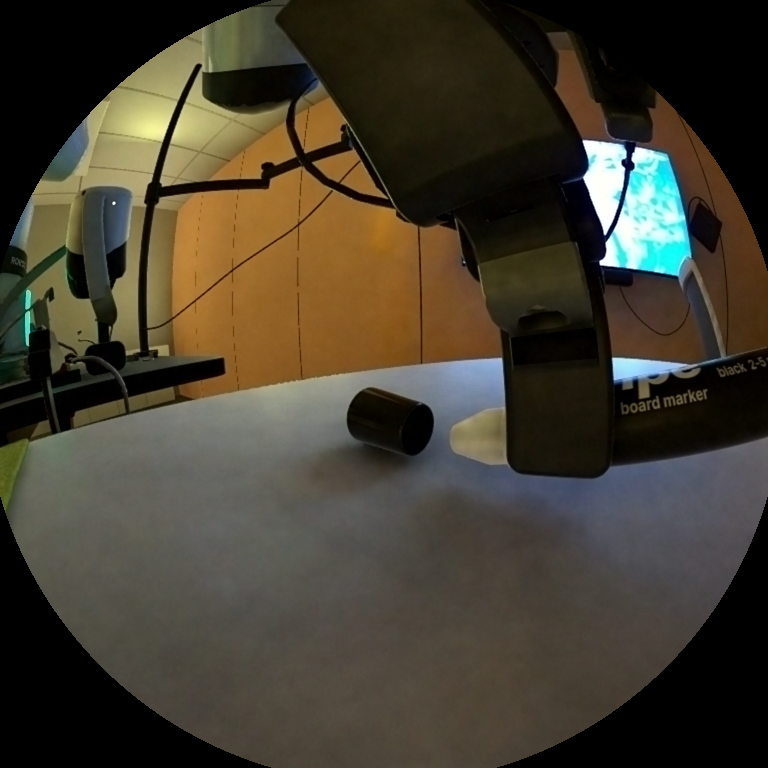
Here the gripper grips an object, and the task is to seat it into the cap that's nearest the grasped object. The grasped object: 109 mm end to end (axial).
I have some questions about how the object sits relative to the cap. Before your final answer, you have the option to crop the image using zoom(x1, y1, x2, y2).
zoom(370, 330, 530, 490)
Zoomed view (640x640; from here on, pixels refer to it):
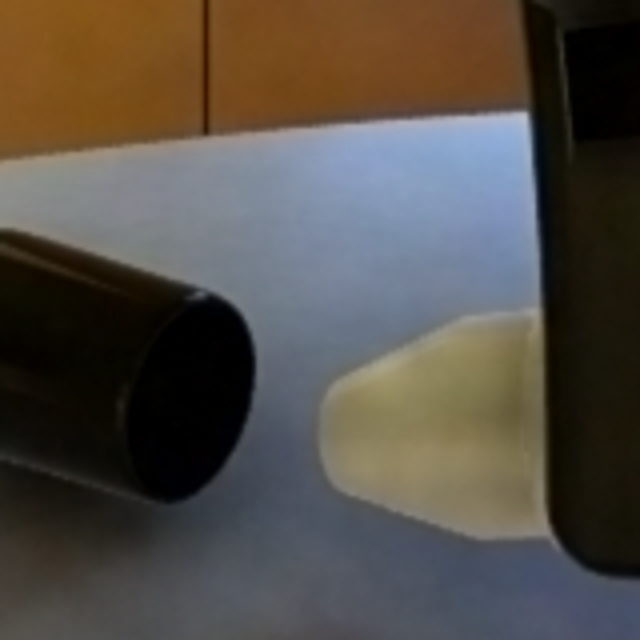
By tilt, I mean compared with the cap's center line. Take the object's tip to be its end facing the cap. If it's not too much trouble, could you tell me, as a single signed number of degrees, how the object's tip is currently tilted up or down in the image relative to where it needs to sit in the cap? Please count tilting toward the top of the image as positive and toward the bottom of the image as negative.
-16.2°
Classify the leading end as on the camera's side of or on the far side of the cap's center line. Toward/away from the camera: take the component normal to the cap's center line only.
Far side
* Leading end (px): (348, 435)
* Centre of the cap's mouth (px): (193, 401)
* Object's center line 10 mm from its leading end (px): (479, 427)
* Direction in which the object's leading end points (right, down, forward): [-0.70, 0.16, 0.69]
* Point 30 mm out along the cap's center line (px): (574, 512)
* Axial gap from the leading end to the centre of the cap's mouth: 12 mm
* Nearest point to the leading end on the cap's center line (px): (334, 444)
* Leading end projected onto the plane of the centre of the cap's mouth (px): (208, 394)
